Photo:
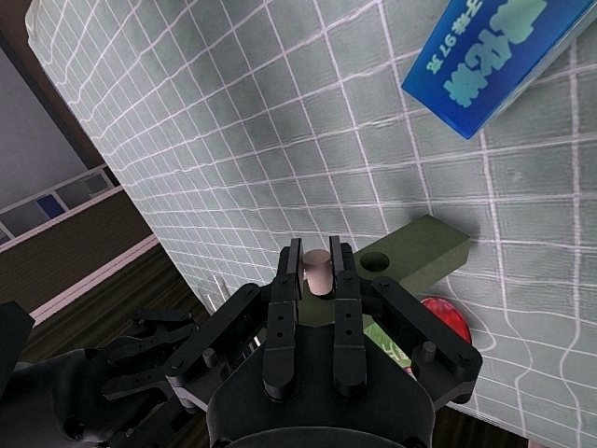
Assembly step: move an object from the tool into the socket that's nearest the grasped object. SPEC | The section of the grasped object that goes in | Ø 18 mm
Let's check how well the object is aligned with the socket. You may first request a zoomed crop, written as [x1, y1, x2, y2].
[280, 230, 380, 330]
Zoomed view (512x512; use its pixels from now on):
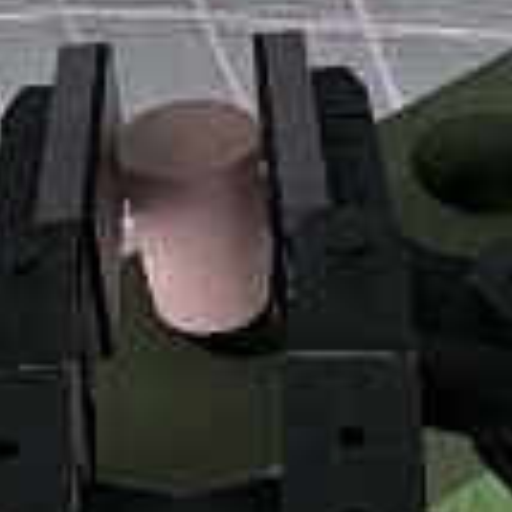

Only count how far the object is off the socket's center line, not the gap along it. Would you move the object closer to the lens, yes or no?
No

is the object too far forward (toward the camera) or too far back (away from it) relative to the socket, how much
too far forward, 3.0 mm
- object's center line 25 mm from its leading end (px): (187, 147)
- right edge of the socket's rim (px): (325, 285)
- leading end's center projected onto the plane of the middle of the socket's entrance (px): (215, 317)
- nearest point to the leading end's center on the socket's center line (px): (244, 276)
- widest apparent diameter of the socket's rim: 159 px
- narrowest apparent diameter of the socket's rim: 119 px
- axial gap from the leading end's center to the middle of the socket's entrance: 4.1 mm
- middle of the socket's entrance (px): (246, 296)

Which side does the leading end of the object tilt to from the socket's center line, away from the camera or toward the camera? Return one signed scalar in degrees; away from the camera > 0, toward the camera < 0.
-10

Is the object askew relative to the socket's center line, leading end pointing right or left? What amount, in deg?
0°

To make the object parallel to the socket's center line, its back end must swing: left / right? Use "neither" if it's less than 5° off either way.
neither
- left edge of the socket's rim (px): (168, 307)
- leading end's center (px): (212, 297)

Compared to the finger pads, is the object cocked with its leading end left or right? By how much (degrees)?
right, 3°
